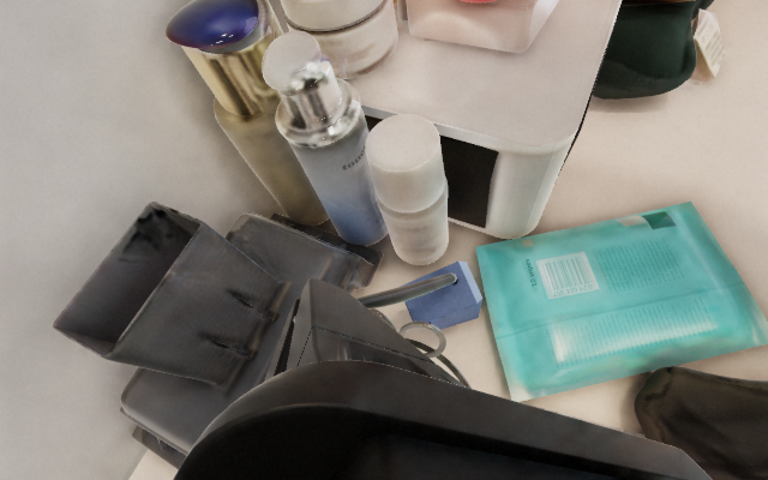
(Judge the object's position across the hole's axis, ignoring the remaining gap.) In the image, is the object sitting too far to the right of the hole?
Yes
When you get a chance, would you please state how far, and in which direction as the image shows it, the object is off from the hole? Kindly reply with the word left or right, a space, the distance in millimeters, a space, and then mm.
right 1 mm
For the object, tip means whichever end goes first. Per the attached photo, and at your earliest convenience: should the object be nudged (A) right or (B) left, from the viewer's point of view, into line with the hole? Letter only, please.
B
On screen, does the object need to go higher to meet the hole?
No
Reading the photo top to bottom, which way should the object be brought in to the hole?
Toward the bottom
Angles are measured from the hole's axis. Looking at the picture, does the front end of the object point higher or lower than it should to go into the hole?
higher
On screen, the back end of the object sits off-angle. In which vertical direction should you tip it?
Up
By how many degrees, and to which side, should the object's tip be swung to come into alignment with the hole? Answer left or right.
11 degrees, left
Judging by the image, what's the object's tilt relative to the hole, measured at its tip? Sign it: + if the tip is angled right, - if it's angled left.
11°
